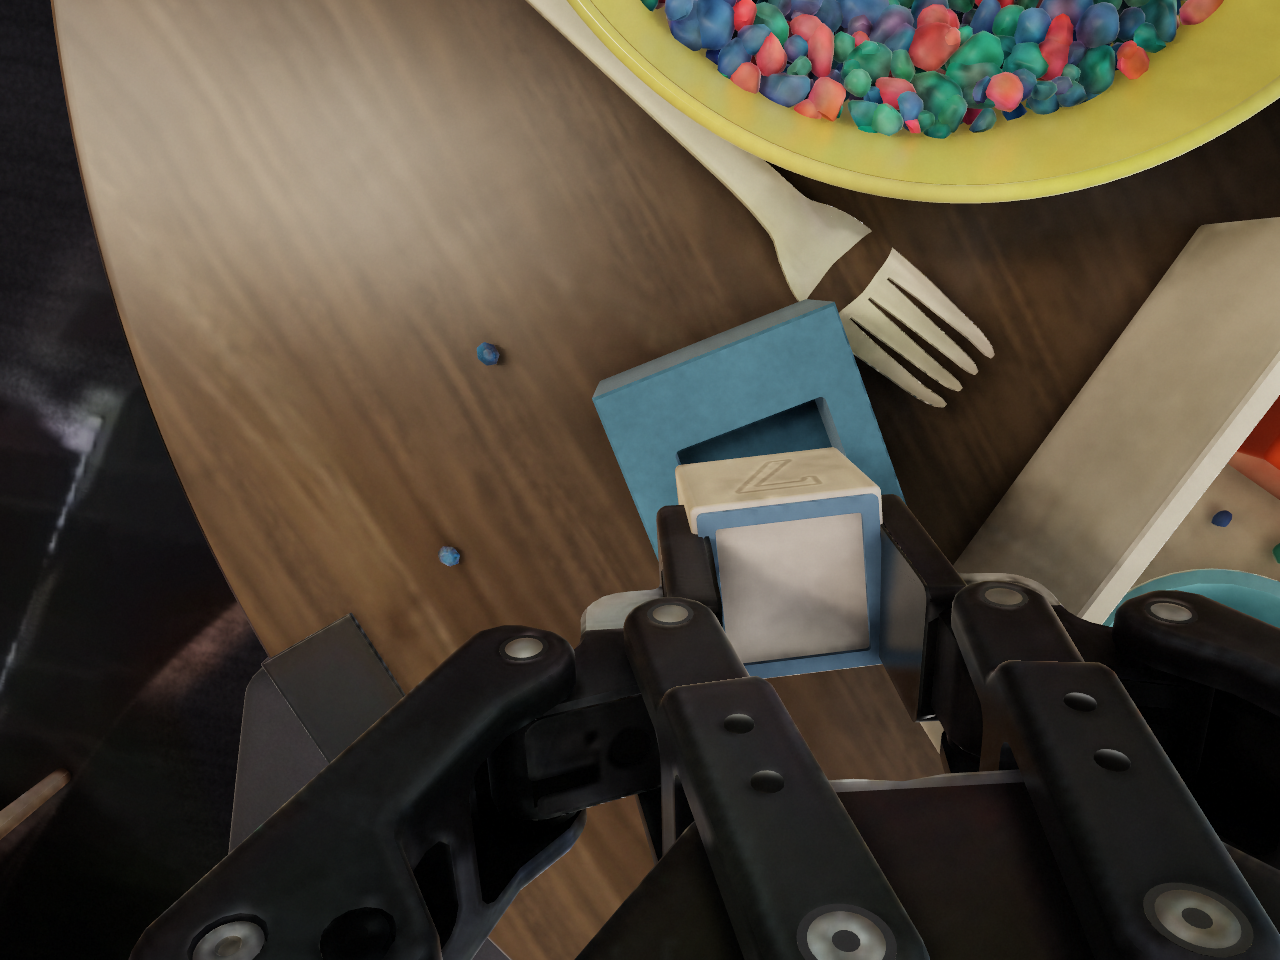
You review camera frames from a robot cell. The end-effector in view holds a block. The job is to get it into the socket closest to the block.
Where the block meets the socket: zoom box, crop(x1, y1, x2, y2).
crop(520, 300, 920, 700)
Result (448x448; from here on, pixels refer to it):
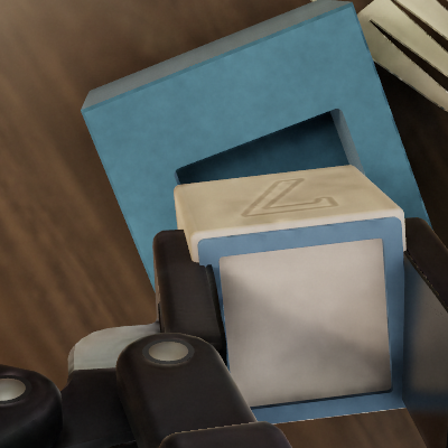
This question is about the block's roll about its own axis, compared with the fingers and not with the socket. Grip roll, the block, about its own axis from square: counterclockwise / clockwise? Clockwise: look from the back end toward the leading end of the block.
counterclockwise
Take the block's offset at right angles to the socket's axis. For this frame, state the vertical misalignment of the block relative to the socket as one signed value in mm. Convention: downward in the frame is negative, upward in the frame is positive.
-1.1 mm
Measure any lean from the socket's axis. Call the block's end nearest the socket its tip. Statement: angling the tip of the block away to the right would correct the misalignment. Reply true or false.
true
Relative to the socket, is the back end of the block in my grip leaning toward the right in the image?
Yes
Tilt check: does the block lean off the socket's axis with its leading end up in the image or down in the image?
up
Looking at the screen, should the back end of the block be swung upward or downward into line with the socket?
upward
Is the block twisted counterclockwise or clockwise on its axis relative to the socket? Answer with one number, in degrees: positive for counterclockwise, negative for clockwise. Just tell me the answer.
-15
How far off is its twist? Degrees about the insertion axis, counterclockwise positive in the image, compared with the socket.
-15
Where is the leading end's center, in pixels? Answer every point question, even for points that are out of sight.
(271, 261)
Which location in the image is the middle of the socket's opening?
(286, 220)
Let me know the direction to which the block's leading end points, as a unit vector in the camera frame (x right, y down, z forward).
[-0.06, -0.24, 0.97]
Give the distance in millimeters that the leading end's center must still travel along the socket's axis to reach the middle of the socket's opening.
Hard to tell from nearly end-on: probably 9 to 31 mm. A side view would settle it.
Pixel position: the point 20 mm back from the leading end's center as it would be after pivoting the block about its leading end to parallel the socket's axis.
(287, 294)
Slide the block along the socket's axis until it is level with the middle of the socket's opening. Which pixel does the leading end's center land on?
(254, 226)
